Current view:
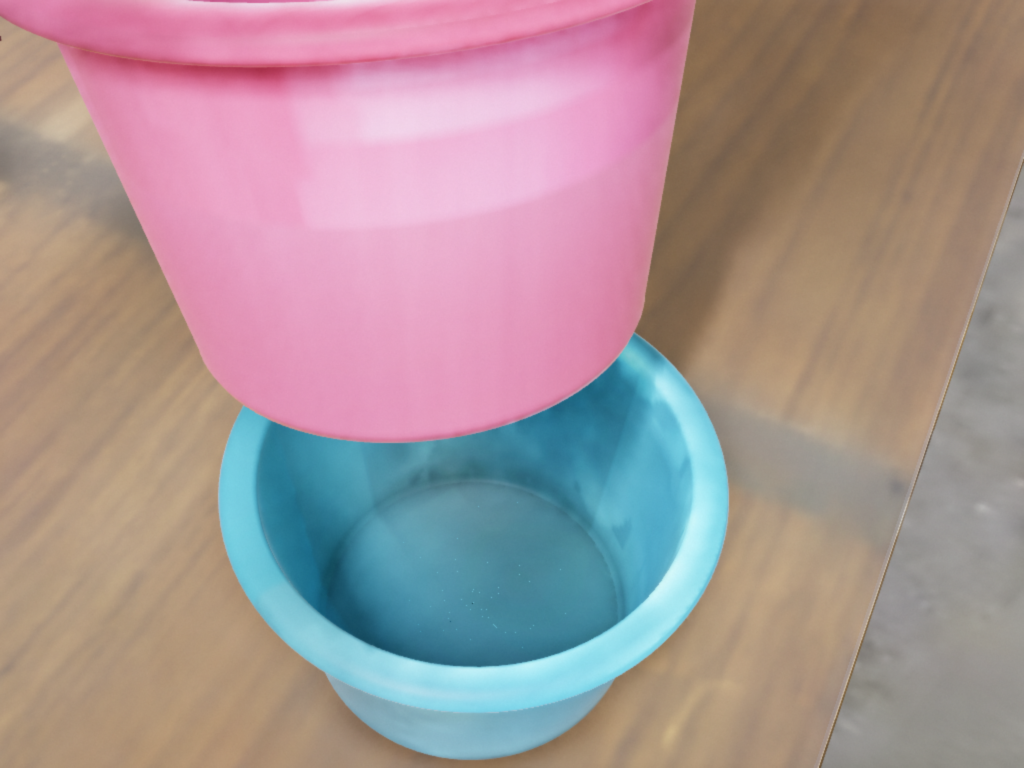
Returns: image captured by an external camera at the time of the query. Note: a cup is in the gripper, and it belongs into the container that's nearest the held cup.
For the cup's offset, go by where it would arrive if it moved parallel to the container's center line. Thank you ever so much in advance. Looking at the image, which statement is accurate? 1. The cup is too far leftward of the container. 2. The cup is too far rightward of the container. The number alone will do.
1
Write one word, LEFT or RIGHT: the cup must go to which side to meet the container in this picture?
RIGHT
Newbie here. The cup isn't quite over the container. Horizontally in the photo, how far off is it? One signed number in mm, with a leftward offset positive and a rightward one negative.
+7.0 mm
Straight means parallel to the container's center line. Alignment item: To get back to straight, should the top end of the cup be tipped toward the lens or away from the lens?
The top end should be tipped 13° toward the lens.
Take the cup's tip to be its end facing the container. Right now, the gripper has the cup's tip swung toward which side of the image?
Right
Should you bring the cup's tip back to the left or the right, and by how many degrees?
The left, 5°
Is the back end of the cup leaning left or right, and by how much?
Left, 5°
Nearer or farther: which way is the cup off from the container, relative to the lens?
Nearer
